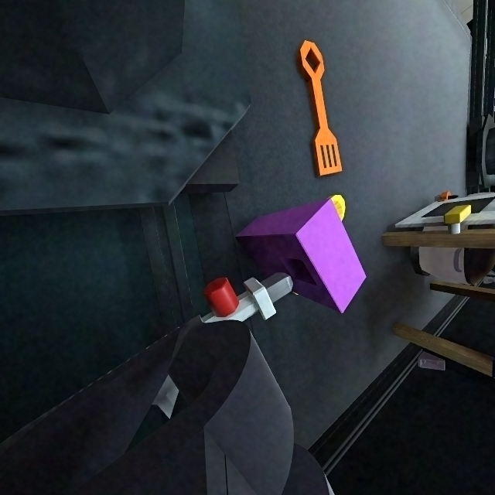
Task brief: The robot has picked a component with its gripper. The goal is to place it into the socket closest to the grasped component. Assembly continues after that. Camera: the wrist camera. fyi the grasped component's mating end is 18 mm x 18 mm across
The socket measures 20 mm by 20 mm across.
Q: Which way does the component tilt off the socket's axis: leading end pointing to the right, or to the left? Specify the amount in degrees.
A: 15° right
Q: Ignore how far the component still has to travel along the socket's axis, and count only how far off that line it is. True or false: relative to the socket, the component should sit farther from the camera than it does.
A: False
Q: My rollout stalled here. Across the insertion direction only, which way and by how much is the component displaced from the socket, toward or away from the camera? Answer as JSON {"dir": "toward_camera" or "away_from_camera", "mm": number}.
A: {"dir": "away_from_camera", "mm": 2.7}
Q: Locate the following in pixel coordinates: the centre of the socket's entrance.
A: [296, 270]
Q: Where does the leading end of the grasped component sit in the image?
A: [289, 278]
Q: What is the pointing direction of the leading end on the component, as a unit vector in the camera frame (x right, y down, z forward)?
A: [0.86, -0.45, 0.22]
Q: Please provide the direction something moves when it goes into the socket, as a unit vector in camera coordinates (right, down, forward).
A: [0.70, -0.64, 0.31]
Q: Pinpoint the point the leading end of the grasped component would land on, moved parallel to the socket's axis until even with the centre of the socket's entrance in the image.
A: [295, 271]
